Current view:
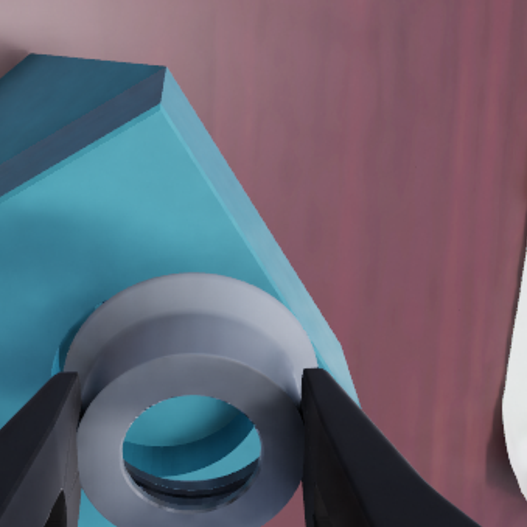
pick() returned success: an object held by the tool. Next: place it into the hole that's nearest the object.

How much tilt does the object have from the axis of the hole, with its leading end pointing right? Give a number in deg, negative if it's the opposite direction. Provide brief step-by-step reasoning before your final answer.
Leading end at (191, 384)
10 mm back along its center line: (191, 429)
If it were straight, that would be at (191, 427)
The difference has a component of 0.4 px right
At about 7.24 px/mm, that's 0.4 / 7.24 = 0.1 mm
Its tail end leans asin(0.1 / 10) = 1° that way, so its leading end points left
So: -1
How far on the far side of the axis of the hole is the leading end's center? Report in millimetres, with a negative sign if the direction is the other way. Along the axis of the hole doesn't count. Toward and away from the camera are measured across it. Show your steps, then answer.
Leading end at (191, 384), hole at (159, 385)
Gap along the axis ≈ 28.1 mm
Pushed straight in, it lands at (192, 295)
Its miss has a component of 91.0 px closer to the camera
Scale that way ≈ 4.79 px/mm
Offset = 91.0 / 4.79 = 19.0 mm
So: -19.0
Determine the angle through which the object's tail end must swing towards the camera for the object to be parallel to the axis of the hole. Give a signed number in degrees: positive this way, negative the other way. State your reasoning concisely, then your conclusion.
If it were straight, the object would be seen about 34° from end-on
It's seen about 36° from end-on
Its tail end leans 36 - 34 = 2° farther from the camera, so its leading end points closer to the camera
So: 2
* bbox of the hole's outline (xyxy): [50, 287, 266, 476]
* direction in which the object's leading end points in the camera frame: [-0.05, -0.31, 0.95]
